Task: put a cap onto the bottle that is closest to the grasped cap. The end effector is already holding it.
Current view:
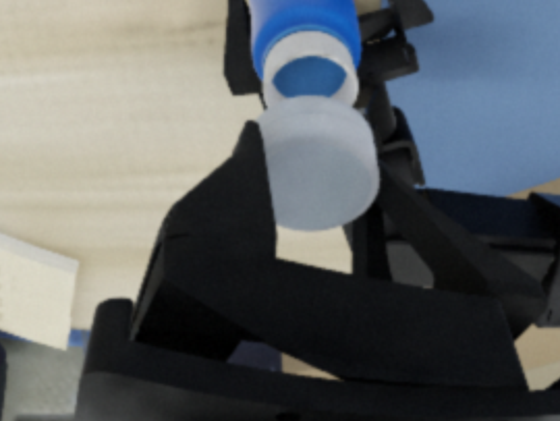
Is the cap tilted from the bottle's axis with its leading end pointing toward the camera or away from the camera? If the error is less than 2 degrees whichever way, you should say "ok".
ok
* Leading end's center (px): (309, 146)
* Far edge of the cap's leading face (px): (314, 191)

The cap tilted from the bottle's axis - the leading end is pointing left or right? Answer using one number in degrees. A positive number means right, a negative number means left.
1
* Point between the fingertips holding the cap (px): (308, 155)
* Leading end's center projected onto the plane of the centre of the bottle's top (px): (305, 97)
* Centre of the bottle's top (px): (310, 92)

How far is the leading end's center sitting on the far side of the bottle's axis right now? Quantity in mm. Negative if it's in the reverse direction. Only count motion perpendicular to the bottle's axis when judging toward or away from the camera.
2.2

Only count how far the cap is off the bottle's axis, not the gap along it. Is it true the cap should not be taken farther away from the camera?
Yes
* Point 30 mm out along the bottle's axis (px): (316, 143)
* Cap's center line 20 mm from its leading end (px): (312, 188)
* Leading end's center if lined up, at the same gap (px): (316, 140)
